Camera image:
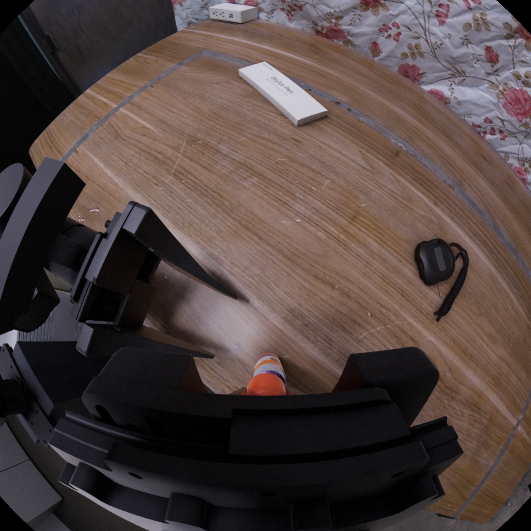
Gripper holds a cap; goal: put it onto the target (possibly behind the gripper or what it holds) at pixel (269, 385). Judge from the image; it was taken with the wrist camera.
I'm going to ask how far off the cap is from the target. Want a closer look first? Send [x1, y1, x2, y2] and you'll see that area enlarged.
[230, 320, 330, 420]
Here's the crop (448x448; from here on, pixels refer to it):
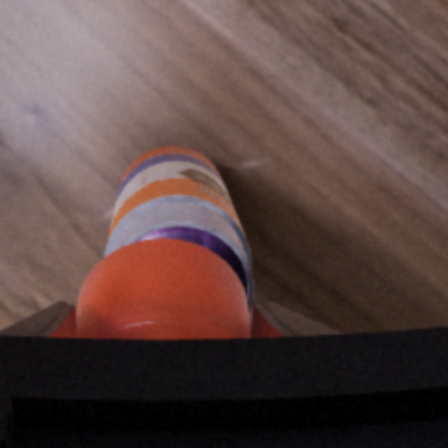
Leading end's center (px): (162, 311)

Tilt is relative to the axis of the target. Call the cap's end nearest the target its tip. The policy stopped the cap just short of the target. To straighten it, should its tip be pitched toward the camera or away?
Its tip should be pitched away from the camera.

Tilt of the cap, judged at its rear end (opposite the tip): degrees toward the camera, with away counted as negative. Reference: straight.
-13°
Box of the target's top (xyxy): [104, 221, 254, 360]
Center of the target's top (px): (179, 292)

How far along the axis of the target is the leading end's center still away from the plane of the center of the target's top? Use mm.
Unclear when looking along the axis: probably 0 to 14 mm. A look from the side would help.
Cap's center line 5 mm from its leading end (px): (162, 326)

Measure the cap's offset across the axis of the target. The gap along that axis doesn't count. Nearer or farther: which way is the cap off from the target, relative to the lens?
Farther

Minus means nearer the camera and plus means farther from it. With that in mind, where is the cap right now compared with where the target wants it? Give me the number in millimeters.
+2.0 mm
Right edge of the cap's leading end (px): (247, 306)
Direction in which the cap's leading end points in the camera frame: [-0.01, 0.00, 1.00]
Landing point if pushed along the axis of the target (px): (162, 304)
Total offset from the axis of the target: 3.5 mm
